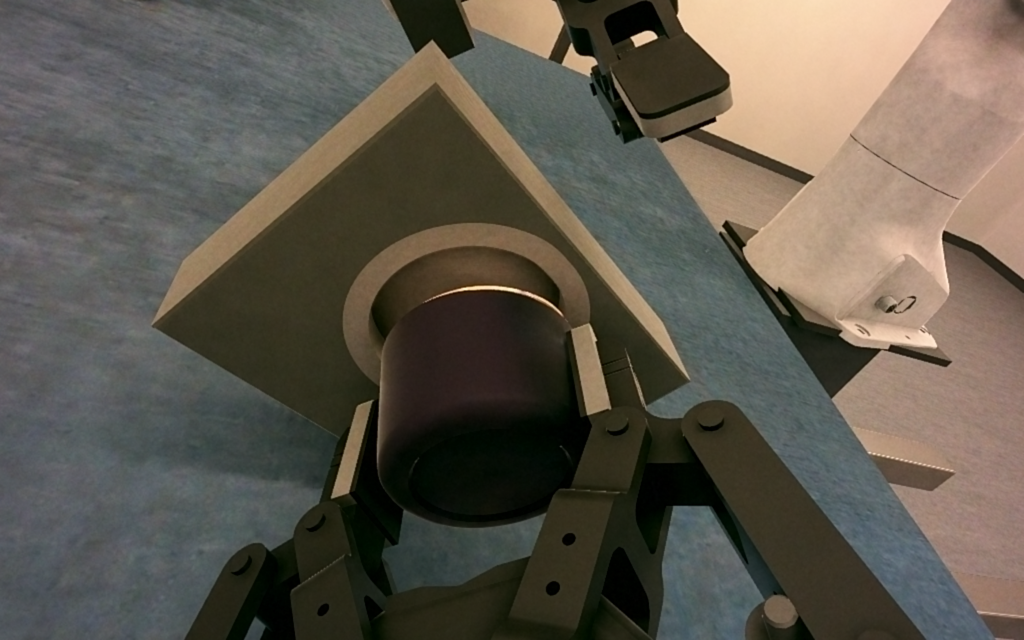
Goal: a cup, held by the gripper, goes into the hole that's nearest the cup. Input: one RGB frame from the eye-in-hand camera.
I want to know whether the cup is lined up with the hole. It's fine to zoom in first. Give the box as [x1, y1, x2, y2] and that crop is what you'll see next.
[280, 80, 710, 510]
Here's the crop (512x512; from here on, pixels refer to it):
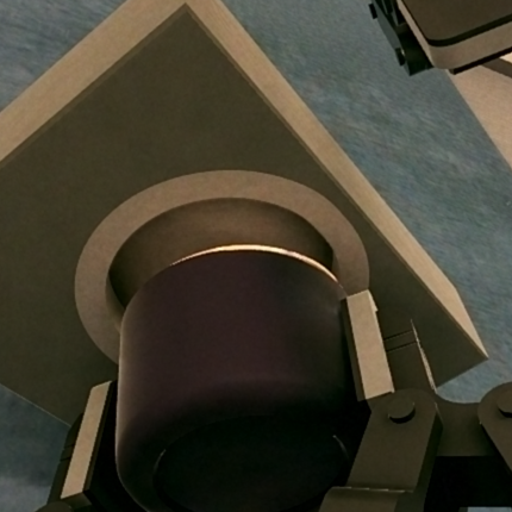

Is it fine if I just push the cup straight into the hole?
No. Tilt the cup's tail end 3° toward the viewer, pivoting on its leading end. Shift the cup 3 mm to the left and 4 mm toward the viewer. Then guide it straight in.

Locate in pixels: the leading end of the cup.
x=240, y=329

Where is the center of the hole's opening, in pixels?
x=225, y=295

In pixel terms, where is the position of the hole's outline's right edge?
x=341, y=281

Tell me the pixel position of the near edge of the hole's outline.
x=213, y=196

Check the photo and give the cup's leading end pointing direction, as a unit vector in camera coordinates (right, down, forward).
[-0.10, -0.68, 0.73]

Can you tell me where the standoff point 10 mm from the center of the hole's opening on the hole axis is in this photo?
x=228, y=321

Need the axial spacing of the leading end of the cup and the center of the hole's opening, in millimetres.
9 mm

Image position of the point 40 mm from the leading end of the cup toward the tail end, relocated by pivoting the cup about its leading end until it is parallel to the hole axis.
x=257, y=458

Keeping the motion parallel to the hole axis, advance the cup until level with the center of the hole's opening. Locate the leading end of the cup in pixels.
x=237, y=306
